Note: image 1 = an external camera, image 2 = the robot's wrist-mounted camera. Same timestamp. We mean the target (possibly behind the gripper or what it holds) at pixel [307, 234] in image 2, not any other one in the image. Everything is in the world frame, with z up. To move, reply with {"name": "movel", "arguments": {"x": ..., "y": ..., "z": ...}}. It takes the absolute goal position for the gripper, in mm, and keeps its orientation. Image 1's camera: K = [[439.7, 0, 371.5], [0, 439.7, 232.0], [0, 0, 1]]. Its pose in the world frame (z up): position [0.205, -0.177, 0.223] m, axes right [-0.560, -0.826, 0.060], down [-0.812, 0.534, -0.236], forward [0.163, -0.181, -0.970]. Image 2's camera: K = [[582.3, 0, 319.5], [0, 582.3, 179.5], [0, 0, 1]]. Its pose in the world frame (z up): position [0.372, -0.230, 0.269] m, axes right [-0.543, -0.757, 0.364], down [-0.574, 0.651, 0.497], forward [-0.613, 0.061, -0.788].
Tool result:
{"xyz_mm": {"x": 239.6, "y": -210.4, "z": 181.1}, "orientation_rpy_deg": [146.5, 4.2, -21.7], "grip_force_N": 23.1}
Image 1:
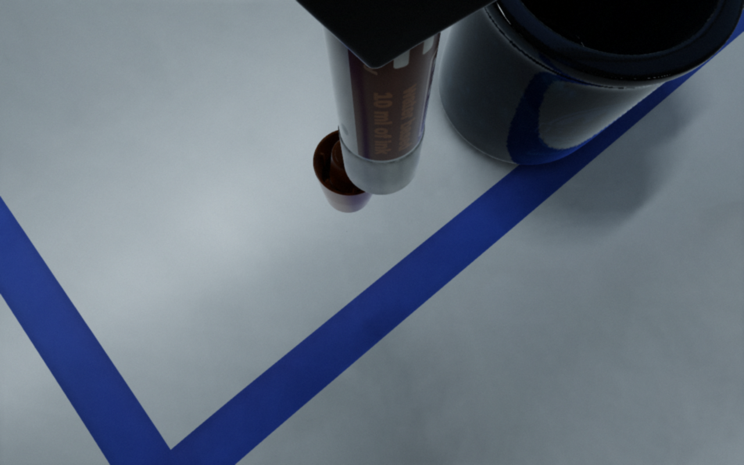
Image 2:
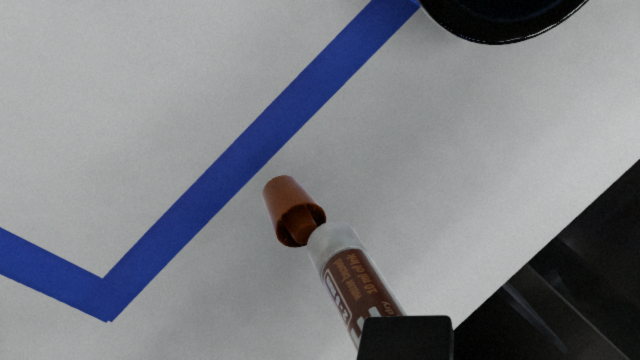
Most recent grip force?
23.1 N

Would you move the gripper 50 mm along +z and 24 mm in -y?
{"name": "movel", "arguments": {"x": 239.6, "y": -234.4, "z": 231.1}}

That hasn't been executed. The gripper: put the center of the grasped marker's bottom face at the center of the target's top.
{"name": "movel", "arguments": {"x": 246.8, "y": -206.0, "z": 178.0}}
